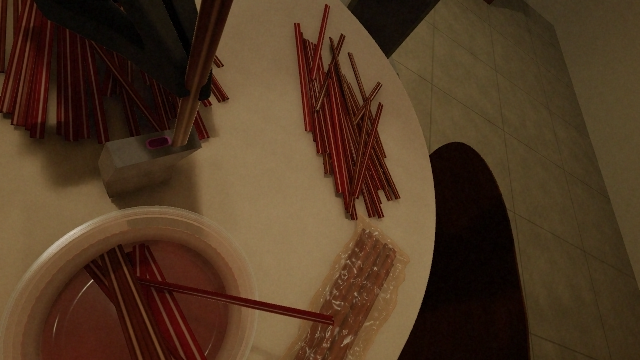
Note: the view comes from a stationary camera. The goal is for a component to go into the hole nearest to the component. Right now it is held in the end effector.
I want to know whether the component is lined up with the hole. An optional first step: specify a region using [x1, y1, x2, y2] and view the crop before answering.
[120, 100, 220, 200]
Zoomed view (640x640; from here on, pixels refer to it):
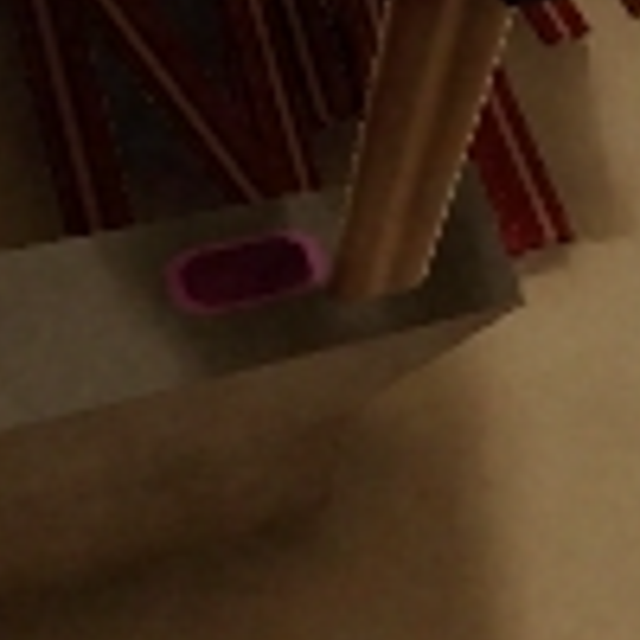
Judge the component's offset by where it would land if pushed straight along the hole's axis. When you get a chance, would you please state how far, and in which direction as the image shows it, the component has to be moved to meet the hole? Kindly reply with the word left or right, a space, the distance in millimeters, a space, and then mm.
left 7.1 mm
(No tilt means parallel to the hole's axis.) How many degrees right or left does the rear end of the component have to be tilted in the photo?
9° right.
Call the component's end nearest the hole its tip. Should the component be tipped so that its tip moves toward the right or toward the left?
Its tip should move toward the left.
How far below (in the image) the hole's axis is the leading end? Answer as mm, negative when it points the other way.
0.5
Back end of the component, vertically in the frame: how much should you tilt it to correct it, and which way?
6°, down
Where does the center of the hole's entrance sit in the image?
[246, 271]
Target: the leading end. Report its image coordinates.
[376, 284]
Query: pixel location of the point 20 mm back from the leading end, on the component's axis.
[406, 173]
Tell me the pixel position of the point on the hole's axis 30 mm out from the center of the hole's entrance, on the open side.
[363, 157]
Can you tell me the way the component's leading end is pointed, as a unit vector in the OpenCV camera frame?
[-0.47, 0.22, 0.85]
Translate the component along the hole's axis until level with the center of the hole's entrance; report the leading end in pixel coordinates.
[361, 295]
